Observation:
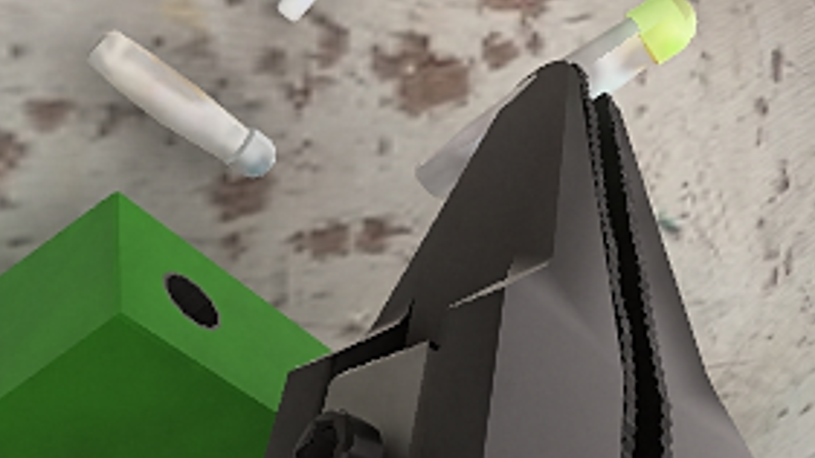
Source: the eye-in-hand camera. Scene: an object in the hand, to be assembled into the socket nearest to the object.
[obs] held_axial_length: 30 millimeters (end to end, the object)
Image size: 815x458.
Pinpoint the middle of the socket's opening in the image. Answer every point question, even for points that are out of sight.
(192, 301)
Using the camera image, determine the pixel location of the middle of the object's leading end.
(426, 187)
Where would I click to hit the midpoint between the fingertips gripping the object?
(566, 64)
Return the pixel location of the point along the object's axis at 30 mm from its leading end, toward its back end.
(689, 5)
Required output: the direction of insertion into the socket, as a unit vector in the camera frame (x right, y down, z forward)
[-0.81, 0.58, 0.08]
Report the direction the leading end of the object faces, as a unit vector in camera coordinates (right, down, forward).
[-0.82, 0.57, 0.10]
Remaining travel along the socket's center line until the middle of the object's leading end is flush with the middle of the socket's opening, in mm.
26.6 mm
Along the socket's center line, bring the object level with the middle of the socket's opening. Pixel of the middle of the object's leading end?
(207, 343)
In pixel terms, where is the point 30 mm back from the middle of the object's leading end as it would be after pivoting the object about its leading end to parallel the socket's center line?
(686, 1)
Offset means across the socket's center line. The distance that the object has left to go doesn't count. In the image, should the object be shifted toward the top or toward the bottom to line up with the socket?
Toward the top
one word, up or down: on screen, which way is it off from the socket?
down
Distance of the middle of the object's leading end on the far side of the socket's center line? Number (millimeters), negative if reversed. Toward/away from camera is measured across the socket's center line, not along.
-2.8
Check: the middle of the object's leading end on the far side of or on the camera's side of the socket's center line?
Camera's side
